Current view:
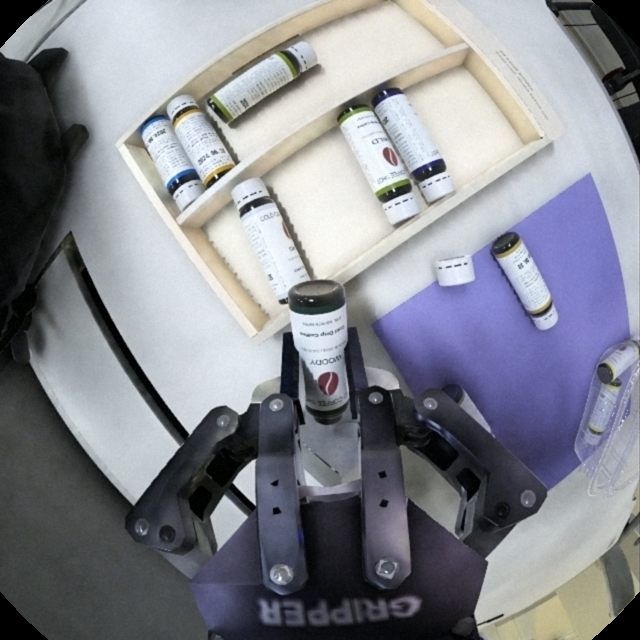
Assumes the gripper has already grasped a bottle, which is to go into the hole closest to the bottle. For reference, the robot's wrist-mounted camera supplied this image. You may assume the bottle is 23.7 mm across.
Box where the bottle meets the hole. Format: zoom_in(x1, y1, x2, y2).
zoom_in(170, 270, 430, 530)
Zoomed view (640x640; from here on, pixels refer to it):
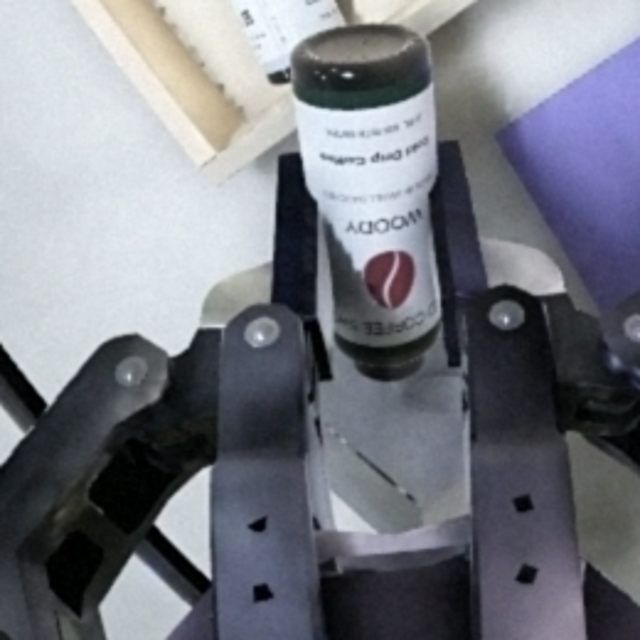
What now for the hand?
Swing the bottle's back end 3° closer to the camera, pivoting on its leading end. Shift the bottle 11.3 mm right and 6.3 mm farther from the camera. Then slide it straight in.
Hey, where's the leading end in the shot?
(389, 354)
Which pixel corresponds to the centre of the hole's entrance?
(441, 368)
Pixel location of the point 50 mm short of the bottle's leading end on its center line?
(369, 149)
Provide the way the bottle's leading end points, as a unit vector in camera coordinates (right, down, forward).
[0.09, 0.90, 0.43]
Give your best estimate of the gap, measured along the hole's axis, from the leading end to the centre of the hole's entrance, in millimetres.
13.2 mm
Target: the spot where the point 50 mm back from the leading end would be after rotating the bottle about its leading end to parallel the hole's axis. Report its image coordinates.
(365, 158)
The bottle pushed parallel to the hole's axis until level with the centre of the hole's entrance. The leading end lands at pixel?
(394, 393)
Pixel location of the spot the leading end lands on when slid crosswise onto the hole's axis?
(439, 329)
